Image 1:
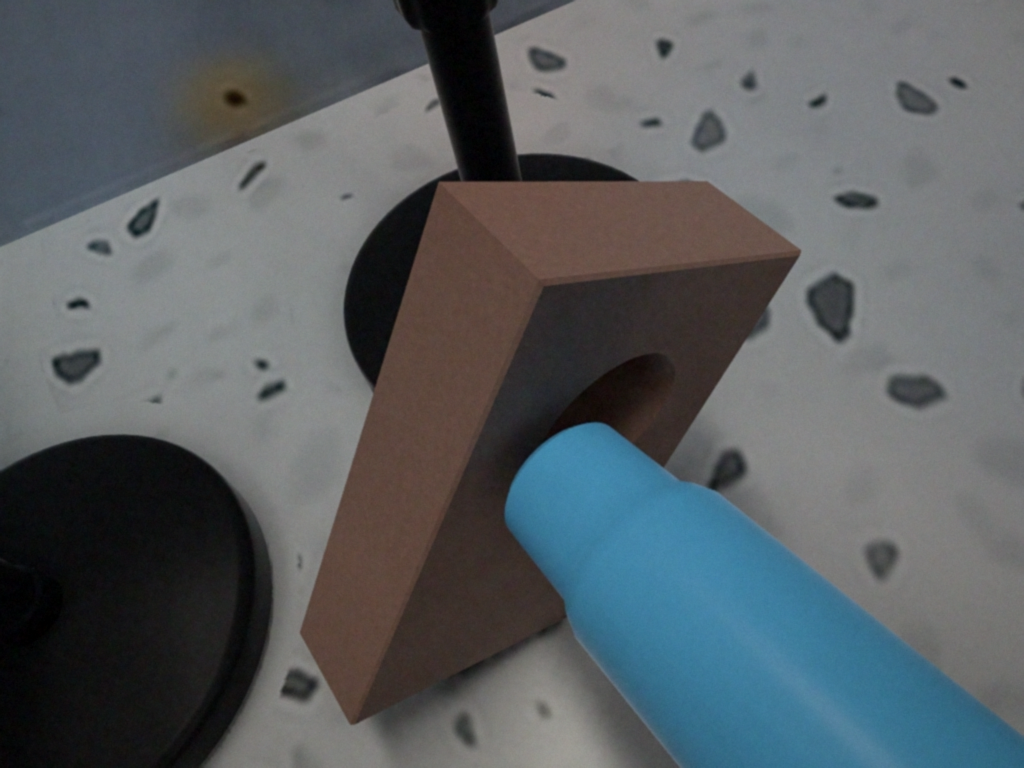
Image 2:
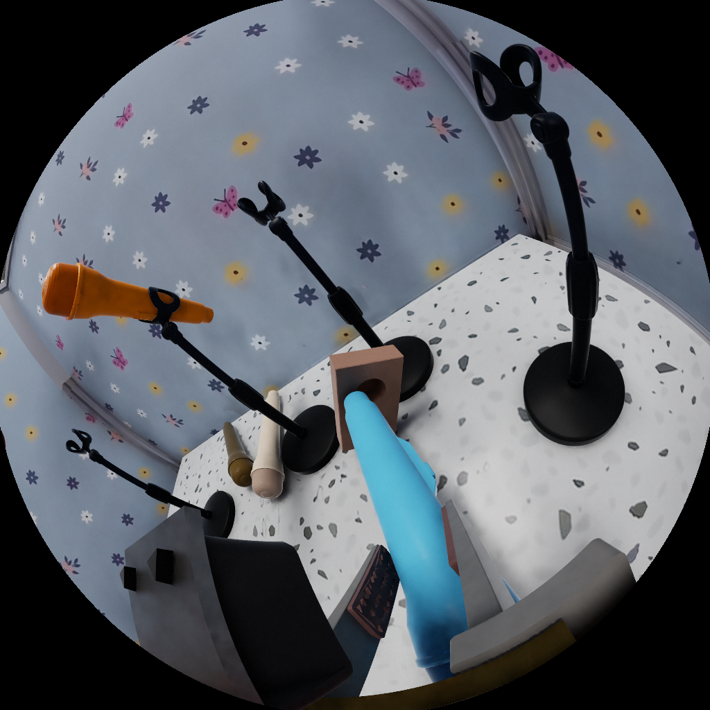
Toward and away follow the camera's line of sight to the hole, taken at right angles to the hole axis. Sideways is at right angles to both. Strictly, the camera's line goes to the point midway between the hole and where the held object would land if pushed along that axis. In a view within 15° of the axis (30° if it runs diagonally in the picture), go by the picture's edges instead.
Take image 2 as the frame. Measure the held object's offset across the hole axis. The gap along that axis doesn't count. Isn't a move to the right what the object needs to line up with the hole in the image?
Yes

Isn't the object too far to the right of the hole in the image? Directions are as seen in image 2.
No

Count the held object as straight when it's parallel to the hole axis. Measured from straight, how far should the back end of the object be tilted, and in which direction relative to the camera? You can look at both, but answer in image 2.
8.6°, away from the camera

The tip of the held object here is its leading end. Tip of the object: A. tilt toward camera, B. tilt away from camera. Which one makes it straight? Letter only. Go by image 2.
A
